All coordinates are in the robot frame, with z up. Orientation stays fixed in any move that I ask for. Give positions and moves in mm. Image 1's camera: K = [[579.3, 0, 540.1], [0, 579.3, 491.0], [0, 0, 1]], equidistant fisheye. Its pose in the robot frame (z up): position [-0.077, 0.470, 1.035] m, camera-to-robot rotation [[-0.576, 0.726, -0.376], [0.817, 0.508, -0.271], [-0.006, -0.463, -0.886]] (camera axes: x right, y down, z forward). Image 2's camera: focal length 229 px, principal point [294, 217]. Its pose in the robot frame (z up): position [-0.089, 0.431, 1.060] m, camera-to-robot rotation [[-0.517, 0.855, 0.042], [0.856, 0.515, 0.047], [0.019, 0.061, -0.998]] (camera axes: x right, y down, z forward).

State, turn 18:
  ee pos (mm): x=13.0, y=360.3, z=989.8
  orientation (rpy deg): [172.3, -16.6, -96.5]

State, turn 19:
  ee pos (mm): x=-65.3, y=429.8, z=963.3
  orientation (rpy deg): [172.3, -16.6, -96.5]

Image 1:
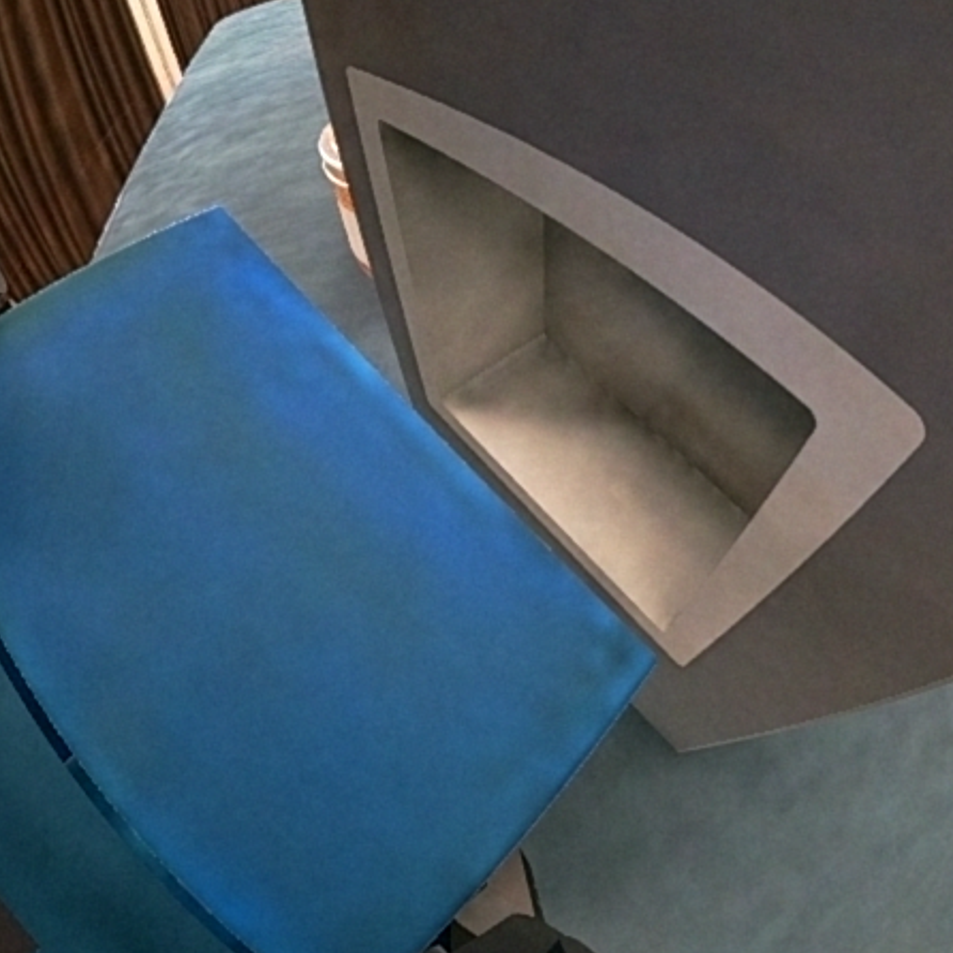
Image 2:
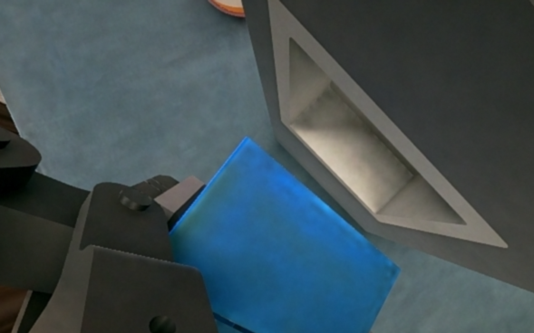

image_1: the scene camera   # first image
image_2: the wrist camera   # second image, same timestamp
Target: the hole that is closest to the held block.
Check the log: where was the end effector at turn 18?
x=13.0, y=360.3, z=989.8
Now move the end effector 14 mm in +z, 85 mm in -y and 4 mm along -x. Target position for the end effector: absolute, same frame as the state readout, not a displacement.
x=-69.3, y=344.8, z=977.3
